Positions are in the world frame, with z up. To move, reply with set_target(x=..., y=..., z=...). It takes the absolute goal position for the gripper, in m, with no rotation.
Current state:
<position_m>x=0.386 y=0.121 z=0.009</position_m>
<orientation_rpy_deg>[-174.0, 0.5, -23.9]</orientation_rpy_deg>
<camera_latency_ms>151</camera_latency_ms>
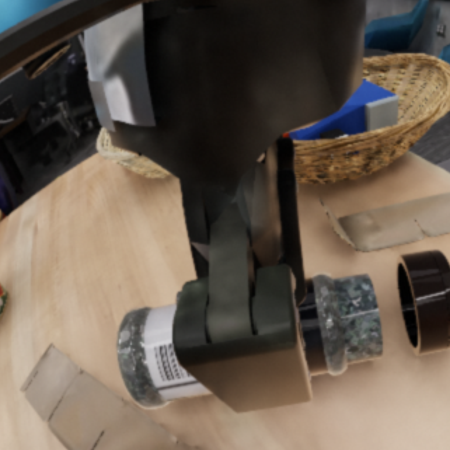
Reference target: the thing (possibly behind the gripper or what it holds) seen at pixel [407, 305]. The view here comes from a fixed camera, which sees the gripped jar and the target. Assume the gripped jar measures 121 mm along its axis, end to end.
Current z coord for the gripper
0.009
